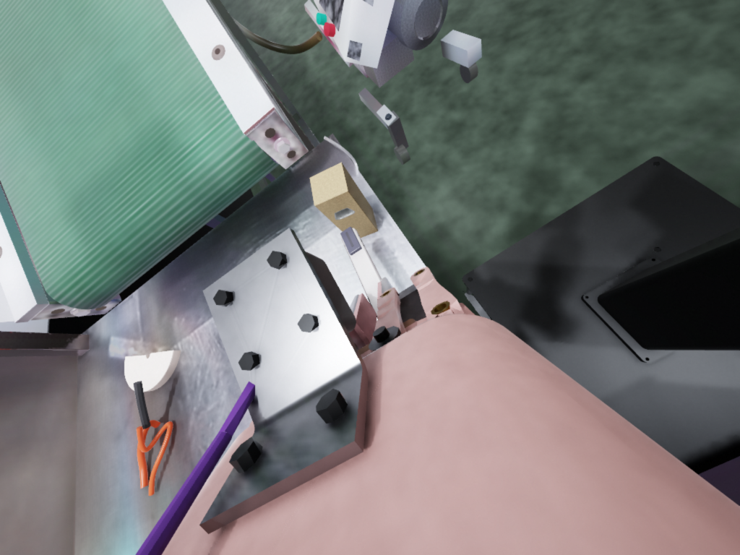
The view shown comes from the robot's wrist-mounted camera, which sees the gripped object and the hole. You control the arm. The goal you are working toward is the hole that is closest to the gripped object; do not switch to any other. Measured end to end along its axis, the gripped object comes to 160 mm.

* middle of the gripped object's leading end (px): (347, 232)
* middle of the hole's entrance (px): (343, 213)
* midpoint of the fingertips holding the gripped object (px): (377, 299)
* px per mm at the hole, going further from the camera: 0.6
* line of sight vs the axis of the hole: 55 deg
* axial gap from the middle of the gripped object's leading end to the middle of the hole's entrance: 22.9 mm
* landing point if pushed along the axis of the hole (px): (342, 212)
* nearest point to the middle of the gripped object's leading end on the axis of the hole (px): (347, 233)
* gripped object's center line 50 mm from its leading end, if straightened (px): (357, 281)
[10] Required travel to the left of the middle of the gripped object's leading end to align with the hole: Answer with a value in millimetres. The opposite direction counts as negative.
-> -0.2
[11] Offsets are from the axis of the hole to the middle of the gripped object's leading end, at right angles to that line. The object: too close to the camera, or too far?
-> Too close
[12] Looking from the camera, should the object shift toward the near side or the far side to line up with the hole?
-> Far side
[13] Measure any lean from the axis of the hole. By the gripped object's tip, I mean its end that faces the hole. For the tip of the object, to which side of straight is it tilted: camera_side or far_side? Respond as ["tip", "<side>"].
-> ["tip", "far_side"]
